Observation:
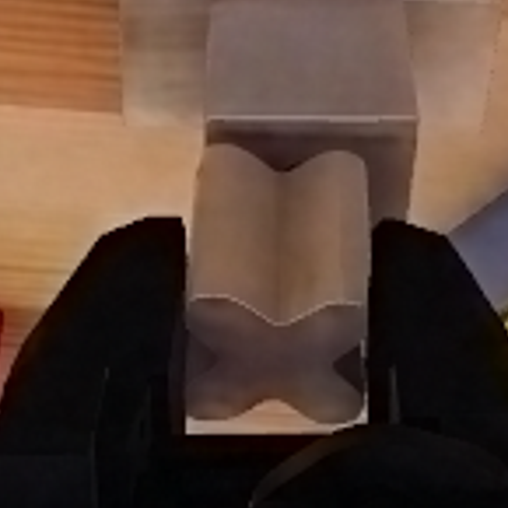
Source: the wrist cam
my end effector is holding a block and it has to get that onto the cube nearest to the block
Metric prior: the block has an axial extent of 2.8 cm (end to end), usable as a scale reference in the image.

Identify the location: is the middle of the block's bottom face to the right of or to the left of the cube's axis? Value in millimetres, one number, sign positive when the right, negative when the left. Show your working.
Leading end at (278, 209), cube at (309, 193)
Gap along the axis ≈ 3.3 mm
Pushed straight on, it lands at (278, 192)
Its miss has a component of 30.5 px to the left
Scale that way ≈ 6.91 px/mm
Offset = 30.5 / 6.91 = 4.4 mm
Answer: -4.4

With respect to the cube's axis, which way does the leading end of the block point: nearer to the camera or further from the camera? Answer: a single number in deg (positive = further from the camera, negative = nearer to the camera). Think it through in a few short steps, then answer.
If it were straight, the block would be seen about 47° from end-on
It's seen about 44° from end-on
Its back end leans 47 - 44 = 3° nearer to the camera, so its leading end points further from the camera
Answer: 3

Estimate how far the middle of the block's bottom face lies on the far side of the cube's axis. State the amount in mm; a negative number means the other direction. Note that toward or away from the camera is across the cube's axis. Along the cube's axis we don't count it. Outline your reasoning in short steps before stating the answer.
Leading end at (278, 209), cube at (309, 193)
Gap along the axis ≈ 3.3 mm
Pushed straight on, it lands at (278, 192)
Its miss has a component of 1.7 px nearer to the camera
Scale that way ≈ 4.84 px/mm
Offset = 1.7 / 4.84 = 0.4 mm
Answer: -0.4

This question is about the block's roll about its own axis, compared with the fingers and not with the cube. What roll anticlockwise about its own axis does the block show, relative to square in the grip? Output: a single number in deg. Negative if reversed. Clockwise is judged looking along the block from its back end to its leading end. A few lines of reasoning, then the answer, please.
Across its leading end, its midline runs from (194, 205) to (362, 212)
Square in the fingers, that would run from (194, 210) to (362, 208)
So it's rolled about 4° clockwise
Answer: -4
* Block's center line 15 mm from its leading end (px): (277, 288)
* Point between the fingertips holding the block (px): (278, 282)
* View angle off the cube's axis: 46 deg
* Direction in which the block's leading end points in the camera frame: [-0.02, -0.59, 0.81]
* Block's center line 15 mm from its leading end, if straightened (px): (279, 290)
